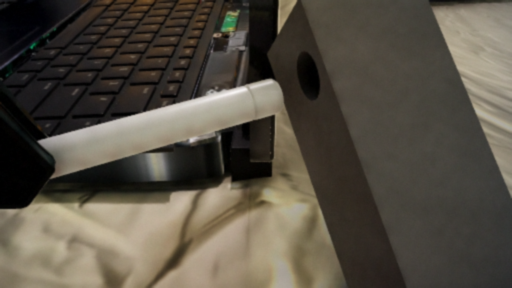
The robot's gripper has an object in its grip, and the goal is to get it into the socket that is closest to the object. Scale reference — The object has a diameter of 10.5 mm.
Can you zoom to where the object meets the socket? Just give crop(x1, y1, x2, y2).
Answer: crop(120, 0, 320, 200)
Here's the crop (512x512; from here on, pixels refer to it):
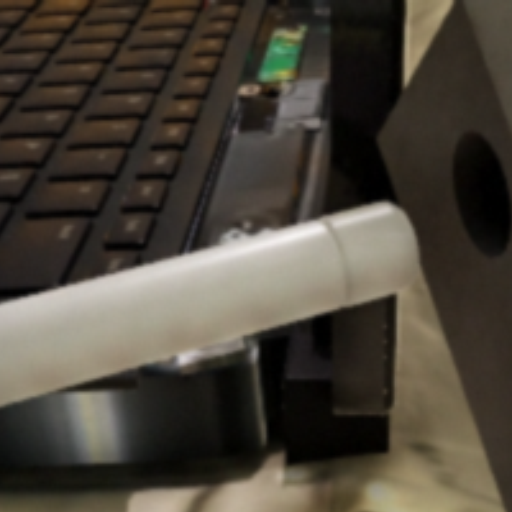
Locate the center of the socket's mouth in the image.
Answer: (481, 195)
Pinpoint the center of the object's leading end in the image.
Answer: (405, 242)
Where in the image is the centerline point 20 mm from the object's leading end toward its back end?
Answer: (242, 287)
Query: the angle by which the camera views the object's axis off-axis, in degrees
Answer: 70
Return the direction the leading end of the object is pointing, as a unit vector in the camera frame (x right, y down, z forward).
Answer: [0.92, -0.28, 0.28]
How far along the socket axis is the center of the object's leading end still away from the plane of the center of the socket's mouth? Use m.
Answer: 0.0088 m
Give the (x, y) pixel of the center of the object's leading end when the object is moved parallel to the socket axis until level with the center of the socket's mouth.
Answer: (474, 225)
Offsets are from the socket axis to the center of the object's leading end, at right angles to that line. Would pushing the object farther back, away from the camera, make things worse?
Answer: Yes
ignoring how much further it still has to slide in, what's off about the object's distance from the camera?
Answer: it's too far
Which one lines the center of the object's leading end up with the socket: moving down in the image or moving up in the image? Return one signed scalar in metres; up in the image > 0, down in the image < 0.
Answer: 0.0032
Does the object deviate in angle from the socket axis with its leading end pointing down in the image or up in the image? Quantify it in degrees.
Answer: 2 degrees up
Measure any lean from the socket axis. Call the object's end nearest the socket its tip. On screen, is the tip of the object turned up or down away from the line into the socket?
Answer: up
